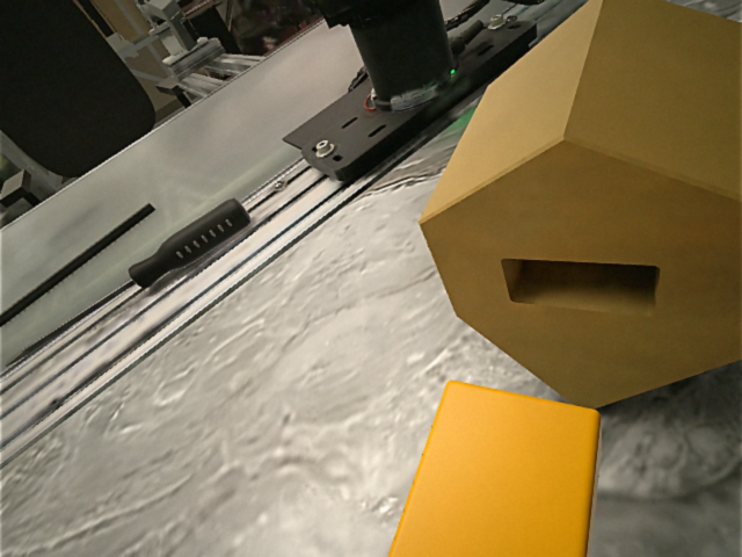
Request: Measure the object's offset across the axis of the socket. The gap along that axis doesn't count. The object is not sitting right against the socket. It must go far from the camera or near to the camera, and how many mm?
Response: Near to the camera, by 7.4 mm.
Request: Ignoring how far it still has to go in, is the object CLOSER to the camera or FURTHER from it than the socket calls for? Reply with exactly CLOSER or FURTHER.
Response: FURTHER
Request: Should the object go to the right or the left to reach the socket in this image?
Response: The right
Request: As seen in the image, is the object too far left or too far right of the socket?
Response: Too far left
